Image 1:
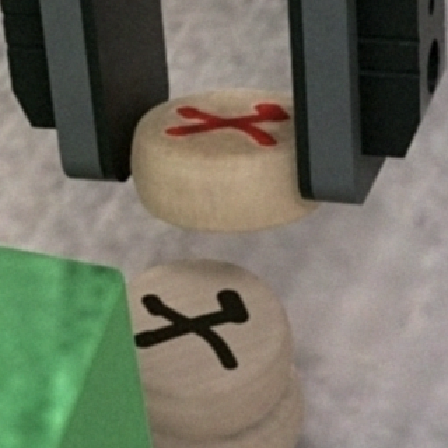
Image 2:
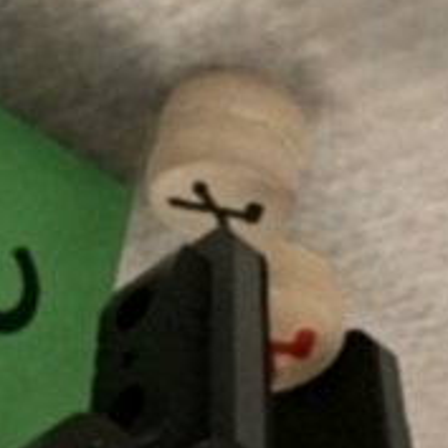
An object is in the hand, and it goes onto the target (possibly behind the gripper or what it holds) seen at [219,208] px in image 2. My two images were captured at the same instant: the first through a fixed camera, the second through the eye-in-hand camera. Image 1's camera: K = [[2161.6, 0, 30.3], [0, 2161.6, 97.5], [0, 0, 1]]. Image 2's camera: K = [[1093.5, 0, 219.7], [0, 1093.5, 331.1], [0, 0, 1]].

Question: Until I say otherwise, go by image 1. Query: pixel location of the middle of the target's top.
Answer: x=193, y=320
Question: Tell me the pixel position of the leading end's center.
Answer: x=234, y=196
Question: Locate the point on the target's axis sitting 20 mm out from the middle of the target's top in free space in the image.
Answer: x=183, y=208
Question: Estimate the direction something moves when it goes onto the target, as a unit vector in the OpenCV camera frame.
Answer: [0.11, 0.74, 0.66]
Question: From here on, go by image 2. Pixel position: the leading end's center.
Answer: x=259, y=295
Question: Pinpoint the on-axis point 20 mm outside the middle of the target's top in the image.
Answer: x=204, y=318
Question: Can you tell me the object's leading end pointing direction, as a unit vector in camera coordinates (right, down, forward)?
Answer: [-0.07, -0.71, 0.70]
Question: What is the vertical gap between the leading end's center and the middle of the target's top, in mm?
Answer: 16.1 mm
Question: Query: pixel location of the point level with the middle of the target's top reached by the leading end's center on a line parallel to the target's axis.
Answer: x=269, y=206
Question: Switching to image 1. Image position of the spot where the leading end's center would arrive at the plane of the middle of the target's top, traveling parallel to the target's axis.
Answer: x=240, y=286
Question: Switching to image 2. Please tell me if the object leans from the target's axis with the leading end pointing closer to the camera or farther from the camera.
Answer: Farther
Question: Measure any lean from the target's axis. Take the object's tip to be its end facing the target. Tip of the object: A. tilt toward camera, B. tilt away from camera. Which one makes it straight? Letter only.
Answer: A
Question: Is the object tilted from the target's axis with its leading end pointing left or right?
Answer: Left
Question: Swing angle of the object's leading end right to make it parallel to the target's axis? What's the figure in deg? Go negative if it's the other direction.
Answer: 9
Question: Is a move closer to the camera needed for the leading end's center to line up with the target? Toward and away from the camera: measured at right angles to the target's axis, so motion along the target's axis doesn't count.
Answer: No
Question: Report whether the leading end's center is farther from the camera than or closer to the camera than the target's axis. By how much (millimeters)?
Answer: Closer, 2.4 mm
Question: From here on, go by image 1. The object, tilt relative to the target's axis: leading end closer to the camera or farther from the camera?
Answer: Closer
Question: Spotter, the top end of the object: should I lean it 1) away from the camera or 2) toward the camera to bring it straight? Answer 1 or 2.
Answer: 2
